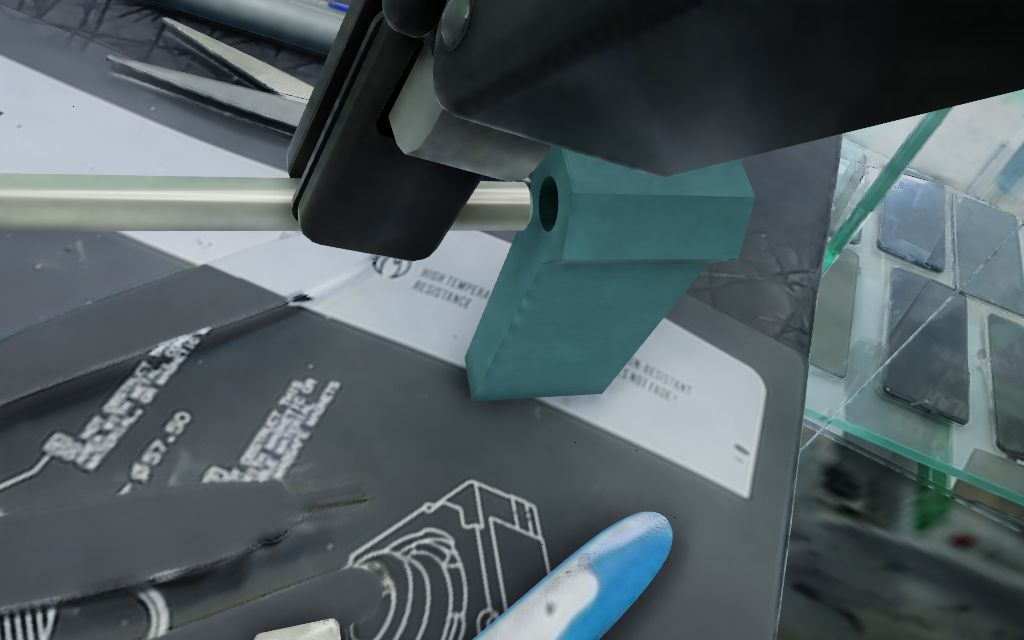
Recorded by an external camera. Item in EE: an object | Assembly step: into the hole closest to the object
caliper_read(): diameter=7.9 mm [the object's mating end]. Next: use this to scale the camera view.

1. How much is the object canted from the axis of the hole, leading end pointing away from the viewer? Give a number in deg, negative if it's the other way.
0
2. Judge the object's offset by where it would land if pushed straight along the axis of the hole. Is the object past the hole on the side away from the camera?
No
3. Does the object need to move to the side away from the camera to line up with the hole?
Yes
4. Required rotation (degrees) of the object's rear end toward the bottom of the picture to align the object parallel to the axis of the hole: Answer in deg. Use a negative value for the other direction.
-1
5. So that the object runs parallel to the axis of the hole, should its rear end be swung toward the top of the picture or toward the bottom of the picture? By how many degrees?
Up, 1°
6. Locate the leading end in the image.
(526,206)
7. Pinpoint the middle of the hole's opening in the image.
(548,203)
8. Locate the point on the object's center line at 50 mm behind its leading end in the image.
(203,203)
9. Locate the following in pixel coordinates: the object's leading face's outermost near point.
(534,206)
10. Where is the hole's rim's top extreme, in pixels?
(549,175)
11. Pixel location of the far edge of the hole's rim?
(538,203)
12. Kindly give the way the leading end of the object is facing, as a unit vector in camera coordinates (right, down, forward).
[0.95, -0.03, 0.30]
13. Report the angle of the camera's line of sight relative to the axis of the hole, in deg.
69°
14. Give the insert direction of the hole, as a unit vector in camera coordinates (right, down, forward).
[0.95, -0.03, 0.31]
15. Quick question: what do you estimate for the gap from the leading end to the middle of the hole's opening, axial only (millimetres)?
5 mm
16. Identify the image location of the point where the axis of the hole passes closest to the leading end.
(519,203)
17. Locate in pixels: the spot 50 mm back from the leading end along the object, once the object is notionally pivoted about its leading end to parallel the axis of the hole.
(203,200)
